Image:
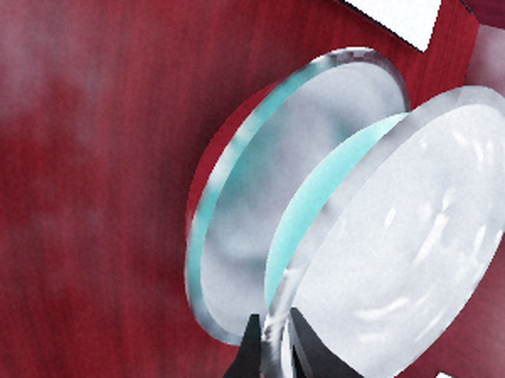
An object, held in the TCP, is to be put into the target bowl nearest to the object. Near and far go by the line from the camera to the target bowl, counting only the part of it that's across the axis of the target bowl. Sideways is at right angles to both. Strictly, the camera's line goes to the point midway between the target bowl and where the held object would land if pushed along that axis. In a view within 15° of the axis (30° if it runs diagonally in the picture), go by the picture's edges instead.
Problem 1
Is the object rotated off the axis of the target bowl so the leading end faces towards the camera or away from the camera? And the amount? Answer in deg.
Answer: Away, 11.9°
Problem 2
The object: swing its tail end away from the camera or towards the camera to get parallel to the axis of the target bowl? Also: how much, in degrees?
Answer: Away, 11.9°
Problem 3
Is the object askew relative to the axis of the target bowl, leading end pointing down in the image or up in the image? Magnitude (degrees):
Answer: Up, 4.8°
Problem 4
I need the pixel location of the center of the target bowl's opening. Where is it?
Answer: [327, 213]
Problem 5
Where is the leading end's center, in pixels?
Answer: [359, 226]
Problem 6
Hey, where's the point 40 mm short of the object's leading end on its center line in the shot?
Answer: [415, 263]
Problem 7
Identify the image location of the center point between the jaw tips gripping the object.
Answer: [273, 319]
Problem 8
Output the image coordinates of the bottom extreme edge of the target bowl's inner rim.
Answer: [253, 337]
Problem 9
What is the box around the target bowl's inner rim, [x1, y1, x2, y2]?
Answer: [201, 62, 406, 336]
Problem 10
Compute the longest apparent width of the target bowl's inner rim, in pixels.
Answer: 304 px
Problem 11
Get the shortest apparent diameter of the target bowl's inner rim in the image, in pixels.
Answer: 156 px
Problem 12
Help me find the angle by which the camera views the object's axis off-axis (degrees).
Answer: 55.4°
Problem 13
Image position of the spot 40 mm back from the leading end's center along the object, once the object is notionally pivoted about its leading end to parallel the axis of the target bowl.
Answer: [423, 260]
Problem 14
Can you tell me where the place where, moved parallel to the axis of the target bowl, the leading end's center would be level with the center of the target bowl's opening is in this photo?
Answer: [329, 209]
